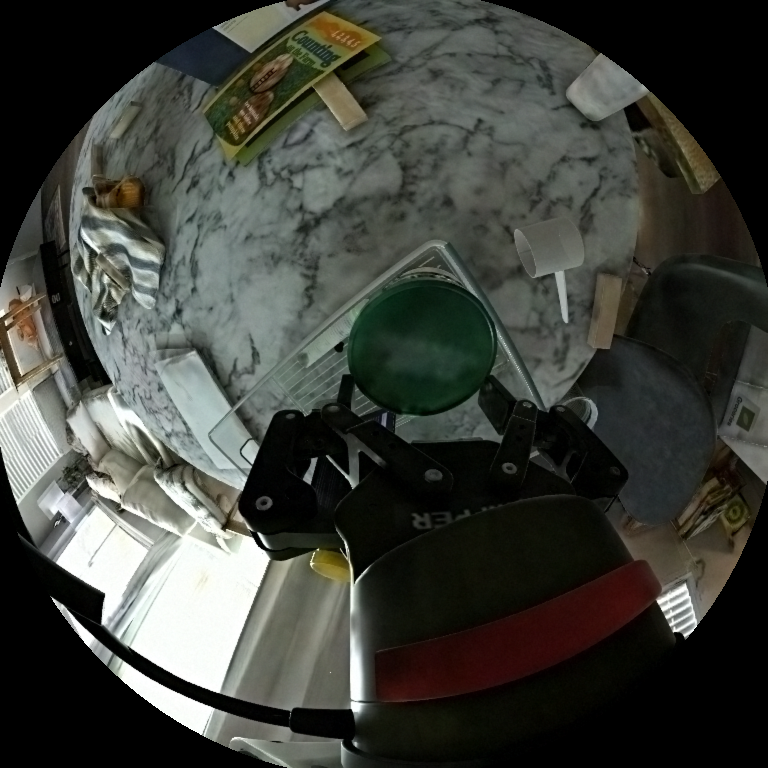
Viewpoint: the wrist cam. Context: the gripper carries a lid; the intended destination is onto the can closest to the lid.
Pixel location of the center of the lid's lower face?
(423, 352)
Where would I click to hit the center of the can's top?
(425, 330)
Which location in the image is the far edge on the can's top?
(419, 383)
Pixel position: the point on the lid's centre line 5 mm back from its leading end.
(425, 356)
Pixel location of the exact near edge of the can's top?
(431, 271)
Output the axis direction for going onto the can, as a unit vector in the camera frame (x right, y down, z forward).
[0.17, -0.48, 0.86]
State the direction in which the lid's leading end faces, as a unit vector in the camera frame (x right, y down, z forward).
[-0.04, -0.57, 0.82]
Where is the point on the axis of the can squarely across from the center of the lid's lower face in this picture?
(422, 355)
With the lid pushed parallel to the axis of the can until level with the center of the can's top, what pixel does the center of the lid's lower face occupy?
(426, 328)
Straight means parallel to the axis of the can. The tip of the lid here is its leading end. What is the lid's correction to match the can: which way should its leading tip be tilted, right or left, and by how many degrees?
Right, 12.7 degrees
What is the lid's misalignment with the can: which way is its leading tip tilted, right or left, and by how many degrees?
Left, 12.7 degrees
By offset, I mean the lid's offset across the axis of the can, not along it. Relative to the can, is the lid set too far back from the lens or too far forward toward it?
Too far forward toward the lens, 2 mm.
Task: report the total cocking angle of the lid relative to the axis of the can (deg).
13.6 degrees
